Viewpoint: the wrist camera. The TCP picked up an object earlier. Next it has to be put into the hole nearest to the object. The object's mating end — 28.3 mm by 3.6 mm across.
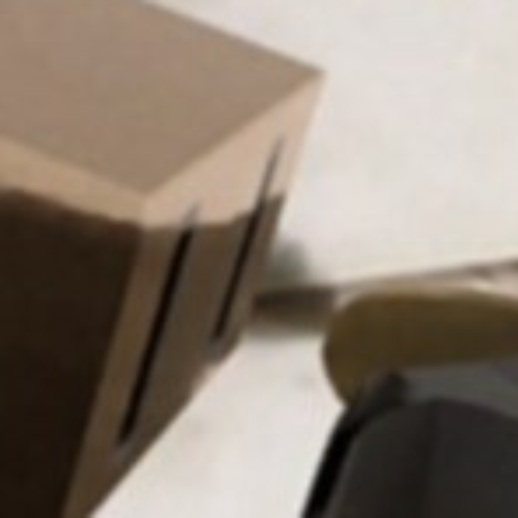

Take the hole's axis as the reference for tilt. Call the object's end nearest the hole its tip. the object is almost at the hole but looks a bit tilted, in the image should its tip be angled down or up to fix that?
its tip should be angled down.
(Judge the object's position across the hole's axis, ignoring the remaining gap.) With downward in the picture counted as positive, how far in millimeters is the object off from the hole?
-9.0 mm
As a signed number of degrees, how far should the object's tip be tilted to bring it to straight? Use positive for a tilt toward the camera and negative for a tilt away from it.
+3°
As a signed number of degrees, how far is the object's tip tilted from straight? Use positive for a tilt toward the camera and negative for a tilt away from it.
-3°
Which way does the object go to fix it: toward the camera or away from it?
Toward the camera, 5.3 mm.
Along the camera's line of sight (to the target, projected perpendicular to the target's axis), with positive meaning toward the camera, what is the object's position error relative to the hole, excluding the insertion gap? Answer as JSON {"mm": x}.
{"mm": -5.3}
